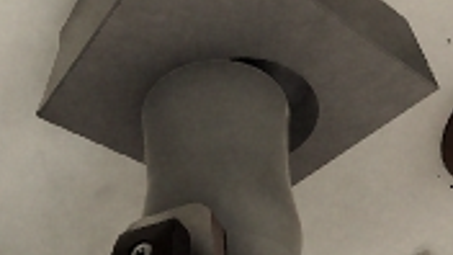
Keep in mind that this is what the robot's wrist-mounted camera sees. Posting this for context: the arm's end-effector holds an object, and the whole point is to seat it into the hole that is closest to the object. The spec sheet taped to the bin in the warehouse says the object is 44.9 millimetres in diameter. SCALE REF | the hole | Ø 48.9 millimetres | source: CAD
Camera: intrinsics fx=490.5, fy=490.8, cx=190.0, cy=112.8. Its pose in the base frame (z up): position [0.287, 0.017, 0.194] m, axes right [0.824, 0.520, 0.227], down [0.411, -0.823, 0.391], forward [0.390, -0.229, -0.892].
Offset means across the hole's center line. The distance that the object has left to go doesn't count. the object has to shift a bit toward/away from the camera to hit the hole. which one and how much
away, 2 mm
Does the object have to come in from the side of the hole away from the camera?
No
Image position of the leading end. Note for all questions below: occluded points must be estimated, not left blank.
(215, 119)
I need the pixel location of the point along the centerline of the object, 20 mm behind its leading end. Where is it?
(217, 168)
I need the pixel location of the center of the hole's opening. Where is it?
(238, 118)
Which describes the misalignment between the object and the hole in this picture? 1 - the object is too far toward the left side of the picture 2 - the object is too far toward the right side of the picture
1
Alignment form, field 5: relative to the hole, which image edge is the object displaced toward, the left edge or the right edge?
Left edge
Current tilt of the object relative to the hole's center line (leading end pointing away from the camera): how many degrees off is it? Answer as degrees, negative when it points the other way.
4
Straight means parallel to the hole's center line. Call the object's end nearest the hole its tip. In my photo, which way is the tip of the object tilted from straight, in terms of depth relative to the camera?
Away from the camera
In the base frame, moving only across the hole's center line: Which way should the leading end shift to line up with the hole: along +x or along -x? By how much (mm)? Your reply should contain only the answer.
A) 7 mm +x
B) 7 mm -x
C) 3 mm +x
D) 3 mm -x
A
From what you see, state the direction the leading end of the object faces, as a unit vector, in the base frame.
[0.03, 0.38, -0.92]
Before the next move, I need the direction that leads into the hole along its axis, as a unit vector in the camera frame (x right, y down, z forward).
[0.03, -0.72, 0.70]
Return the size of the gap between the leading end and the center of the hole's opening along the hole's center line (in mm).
2
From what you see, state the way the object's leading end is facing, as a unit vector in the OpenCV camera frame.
[0.01, -0.66, 0.75]
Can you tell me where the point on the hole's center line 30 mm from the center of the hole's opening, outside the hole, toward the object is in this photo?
(243, 199)
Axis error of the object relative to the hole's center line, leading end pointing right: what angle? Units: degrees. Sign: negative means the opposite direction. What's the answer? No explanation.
-1
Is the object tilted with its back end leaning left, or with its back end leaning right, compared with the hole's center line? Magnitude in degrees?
1° right
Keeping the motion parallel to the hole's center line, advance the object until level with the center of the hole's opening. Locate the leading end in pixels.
(215, 114)
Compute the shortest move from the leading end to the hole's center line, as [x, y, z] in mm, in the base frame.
[7.1, 2.5, 1.2]
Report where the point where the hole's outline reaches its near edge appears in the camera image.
(238, 57)
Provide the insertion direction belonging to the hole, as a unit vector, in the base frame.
[0.00, 0.45, -0.90]
